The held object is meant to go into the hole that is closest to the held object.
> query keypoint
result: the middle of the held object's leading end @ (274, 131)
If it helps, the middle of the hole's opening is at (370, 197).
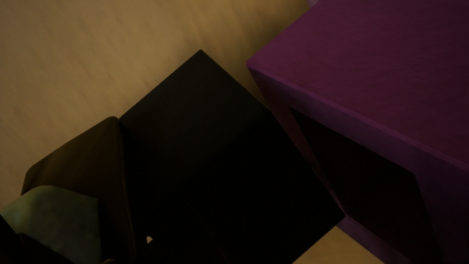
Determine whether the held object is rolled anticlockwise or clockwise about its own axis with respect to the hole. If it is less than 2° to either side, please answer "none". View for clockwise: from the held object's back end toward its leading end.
none
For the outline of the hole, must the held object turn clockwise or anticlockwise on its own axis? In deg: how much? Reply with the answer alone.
anticlockwise, 1°
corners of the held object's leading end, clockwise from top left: (201, 48), (270, 106), (349, 216), (276, 146)
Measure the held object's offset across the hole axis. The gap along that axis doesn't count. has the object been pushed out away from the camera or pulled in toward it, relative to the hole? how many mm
pushed out away from the camera, 2.6 mm
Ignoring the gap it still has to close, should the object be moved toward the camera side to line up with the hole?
Yes
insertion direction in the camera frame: [0.75, -0.64, 0.18]
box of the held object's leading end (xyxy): [201, 48, 349, 216]
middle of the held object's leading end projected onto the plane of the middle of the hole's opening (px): (289, 117)
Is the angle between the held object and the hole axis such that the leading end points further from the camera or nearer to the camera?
nearer
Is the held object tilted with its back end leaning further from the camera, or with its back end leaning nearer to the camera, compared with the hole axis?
further
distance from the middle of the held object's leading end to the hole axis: 22.8 mm
